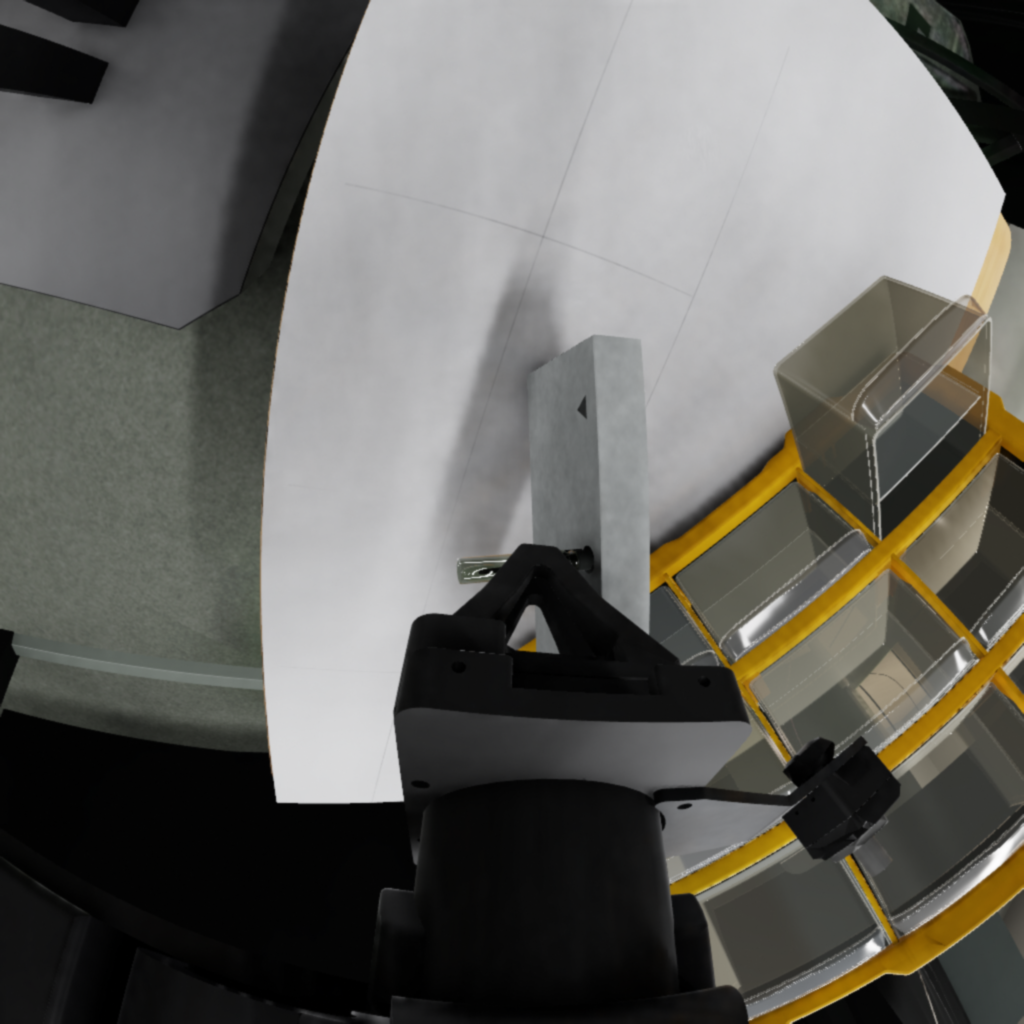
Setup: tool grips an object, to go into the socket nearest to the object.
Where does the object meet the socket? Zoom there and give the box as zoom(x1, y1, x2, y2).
zoom(540, 500, 640, 600)
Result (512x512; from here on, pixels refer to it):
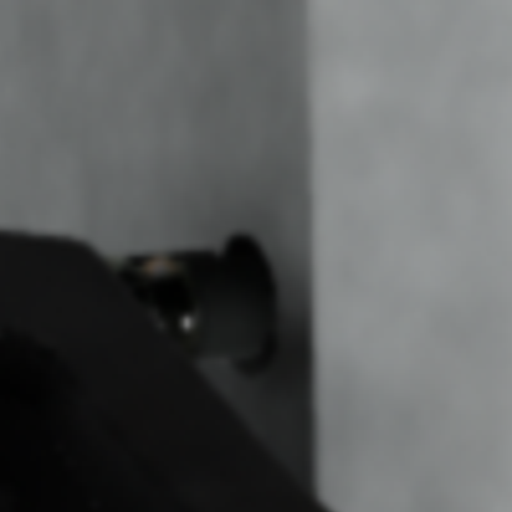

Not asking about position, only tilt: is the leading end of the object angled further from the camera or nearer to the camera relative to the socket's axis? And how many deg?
nearer, 1.5°

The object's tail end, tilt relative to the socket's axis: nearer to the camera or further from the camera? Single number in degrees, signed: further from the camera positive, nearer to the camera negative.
1.5
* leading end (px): [252, 304]
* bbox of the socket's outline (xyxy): [215, 233, 278, 377]
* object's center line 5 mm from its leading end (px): [191, 310]
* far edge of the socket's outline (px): [215, 308]
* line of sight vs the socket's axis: 64.6°
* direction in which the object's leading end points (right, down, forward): [0.96, -0.06, 0.27]
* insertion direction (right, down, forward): [0.95, -0.05, 0.30]

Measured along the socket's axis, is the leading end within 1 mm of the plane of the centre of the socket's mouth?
yes
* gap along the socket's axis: 1 mm
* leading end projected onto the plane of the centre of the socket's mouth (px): [259, 304]
